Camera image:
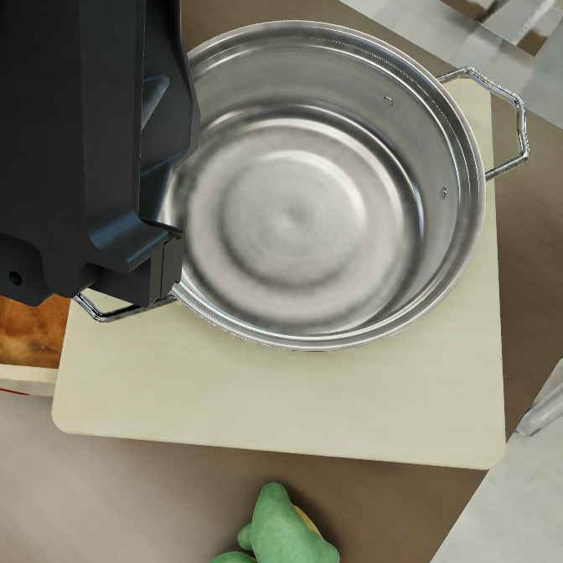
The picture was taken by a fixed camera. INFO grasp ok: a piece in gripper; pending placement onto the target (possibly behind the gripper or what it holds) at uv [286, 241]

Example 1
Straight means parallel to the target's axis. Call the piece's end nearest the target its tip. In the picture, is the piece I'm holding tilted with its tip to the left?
Yes
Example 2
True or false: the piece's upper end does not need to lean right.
true
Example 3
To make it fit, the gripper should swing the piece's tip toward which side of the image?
Right
